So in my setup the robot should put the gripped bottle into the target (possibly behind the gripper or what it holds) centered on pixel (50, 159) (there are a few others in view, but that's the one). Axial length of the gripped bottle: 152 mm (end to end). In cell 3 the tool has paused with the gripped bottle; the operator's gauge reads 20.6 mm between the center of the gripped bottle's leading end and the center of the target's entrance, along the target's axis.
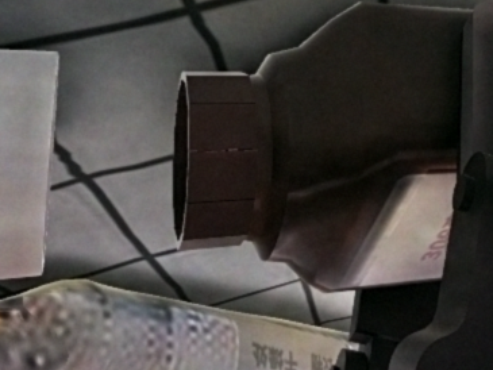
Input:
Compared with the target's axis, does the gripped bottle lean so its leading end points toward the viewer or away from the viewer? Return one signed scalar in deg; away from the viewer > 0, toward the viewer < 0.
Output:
+3
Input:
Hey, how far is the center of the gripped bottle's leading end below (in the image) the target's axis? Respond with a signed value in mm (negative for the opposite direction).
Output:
+0.4
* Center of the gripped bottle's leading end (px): [179, 158]
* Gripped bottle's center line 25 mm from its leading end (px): [313, 154]
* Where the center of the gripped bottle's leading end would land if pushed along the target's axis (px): [50, 162]
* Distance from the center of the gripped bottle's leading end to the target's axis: 3.7 mm
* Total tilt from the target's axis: 3°
